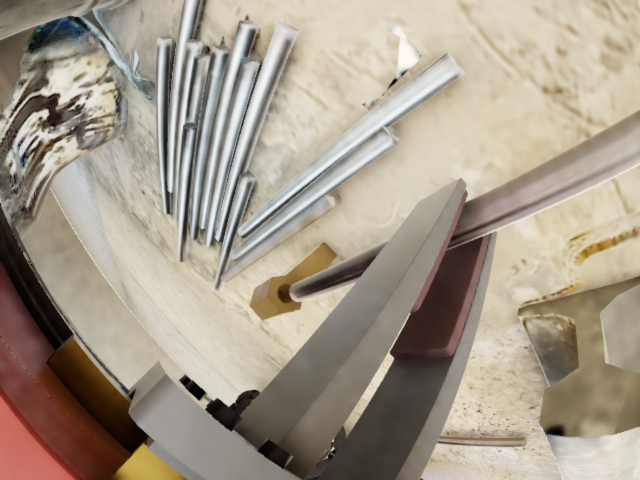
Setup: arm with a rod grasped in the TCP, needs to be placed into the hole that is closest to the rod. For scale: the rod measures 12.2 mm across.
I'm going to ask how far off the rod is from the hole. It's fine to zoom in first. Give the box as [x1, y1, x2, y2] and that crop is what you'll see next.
[240, 240, 340, 340]
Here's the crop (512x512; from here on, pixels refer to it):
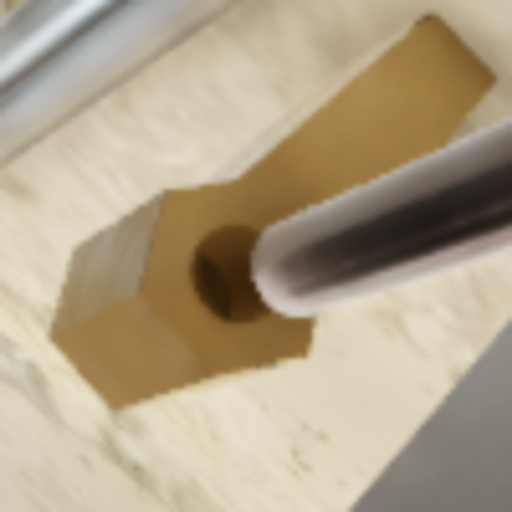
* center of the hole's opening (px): [238, 273]
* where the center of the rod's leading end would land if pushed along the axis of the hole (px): [265, 281]
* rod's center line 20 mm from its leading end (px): [369, 240]
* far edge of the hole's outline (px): [279, 255]
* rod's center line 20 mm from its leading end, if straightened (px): [372, 233]
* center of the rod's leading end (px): [292, 269]
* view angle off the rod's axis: 28 deg
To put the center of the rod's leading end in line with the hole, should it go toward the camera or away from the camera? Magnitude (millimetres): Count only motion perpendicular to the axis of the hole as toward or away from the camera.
toward, 3.2 mm
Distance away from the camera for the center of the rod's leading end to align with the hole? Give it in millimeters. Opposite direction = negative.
-3.2
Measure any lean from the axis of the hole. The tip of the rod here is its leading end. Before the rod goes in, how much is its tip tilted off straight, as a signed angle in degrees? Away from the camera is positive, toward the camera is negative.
+2°
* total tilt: 3 deg
